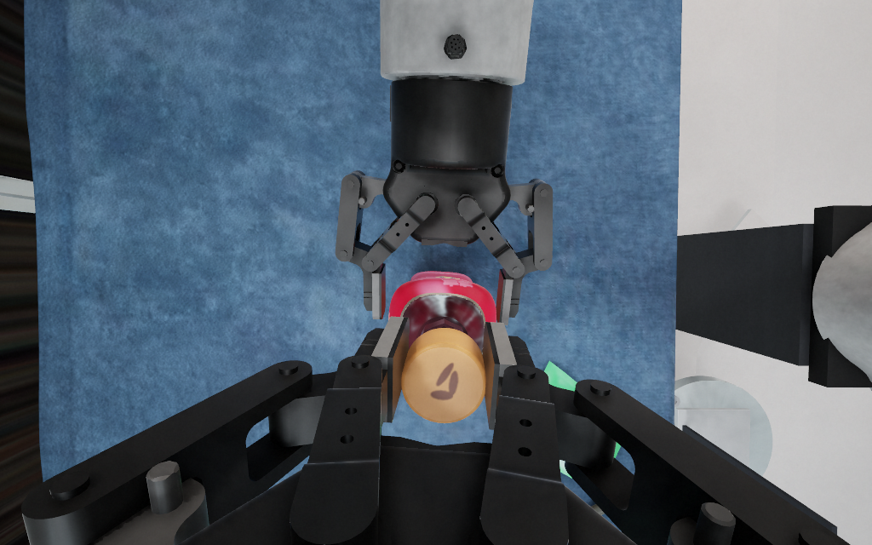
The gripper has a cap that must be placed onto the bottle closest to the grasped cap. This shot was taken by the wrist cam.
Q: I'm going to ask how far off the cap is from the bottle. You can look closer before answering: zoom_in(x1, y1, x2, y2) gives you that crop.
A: zoom_in(370, 310, 500, 440)
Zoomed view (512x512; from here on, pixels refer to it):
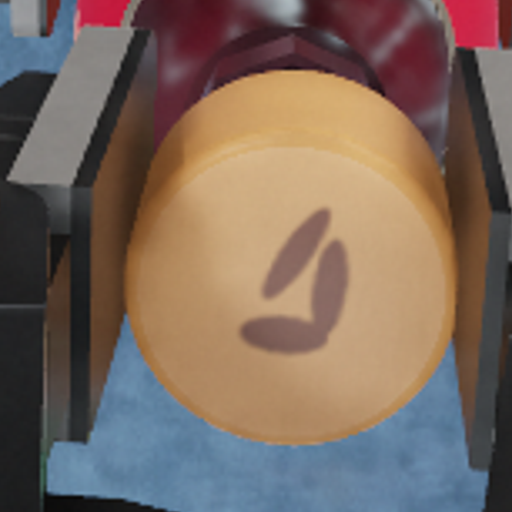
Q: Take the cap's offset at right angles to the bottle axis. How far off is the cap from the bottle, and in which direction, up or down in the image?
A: 1 mm up
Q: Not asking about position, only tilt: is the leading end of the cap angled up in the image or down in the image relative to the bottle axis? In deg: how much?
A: up, 7°
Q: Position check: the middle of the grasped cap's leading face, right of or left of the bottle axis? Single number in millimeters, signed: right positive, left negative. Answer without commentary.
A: 0
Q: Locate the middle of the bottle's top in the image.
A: [288, 159]
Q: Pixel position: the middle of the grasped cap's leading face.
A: [294, 217]
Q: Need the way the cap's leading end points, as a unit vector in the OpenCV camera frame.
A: [0.04, -0.16, 0.99]
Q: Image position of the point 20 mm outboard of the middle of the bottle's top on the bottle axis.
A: [290, 201]
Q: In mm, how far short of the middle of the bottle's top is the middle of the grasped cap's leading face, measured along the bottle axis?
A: Hard to tell when looking along the axis: roughly 25 to 45 mm. A side view would help.
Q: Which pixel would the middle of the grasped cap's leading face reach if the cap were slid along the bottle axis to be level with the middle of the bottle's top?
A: [291, 153]
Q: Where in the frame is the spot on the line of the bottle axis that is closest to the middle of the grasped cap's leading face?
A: [291, 223]
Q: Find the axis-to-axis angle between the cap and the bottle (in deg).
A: 8°
